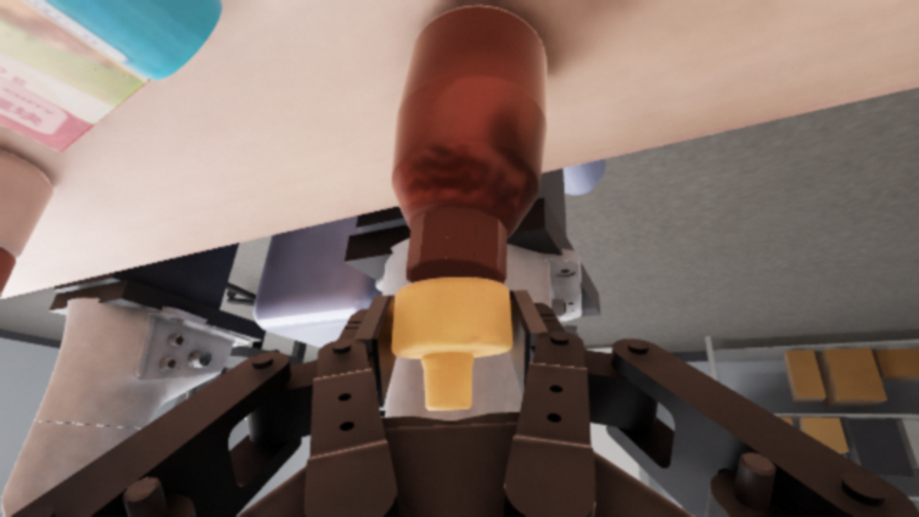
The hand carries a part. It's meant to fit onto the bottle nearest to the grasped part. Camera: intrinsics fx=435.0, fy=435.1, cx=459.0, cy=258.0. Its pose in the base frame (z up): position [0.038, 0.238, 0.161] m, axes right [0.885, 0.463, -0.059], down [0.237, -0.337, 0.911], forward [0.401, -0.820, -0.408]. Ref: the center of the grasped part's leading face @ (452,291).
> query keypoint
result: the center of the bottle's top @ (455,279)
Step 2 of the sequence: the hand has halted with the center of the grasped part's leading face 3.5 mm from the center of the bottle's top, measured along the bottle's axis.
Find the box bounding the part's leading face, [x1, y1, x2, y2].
[395, 275, 508, 304]
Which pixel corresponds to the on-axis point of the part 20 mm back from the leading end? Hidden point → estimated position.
(454,349)
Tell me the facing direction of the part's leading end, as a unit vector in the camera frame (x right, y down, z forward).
[-0.04, -0.95, 0.32]
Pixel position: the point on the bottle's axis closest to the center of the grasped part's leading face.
(454,288)
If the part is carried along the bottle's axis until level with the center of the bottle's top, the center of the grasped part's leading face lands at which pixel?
(452,282)
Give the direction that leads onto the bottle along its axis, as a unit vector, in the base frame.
[0.00, 0.00, -1.00]
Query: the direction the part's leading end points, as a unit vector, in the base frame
[-0.13, 0.03, -0.99]
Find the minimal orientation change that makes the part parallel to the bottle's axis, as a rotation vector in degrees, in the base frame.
[-2, -8, 0]
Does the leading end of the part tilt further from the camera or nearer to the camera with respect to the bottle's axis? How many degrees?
5 degrees nearer
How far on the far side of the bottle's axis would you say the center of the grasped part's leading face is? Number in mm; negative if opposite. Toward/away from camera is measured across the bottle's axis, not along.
3.5
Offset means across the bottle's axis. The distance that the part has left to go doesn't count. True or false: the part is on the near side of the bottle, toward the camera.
False
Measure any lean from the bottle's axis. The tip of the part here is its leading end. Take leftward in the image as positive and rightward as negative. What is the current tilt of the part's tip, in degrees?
6°
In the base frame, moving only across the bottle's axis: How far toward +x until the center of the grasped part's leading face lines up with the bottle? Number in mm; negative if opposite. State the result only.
-0.9
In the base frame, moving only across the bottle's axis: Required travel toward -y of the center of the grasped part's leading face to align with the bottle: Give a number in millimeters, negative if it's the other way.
-3.4
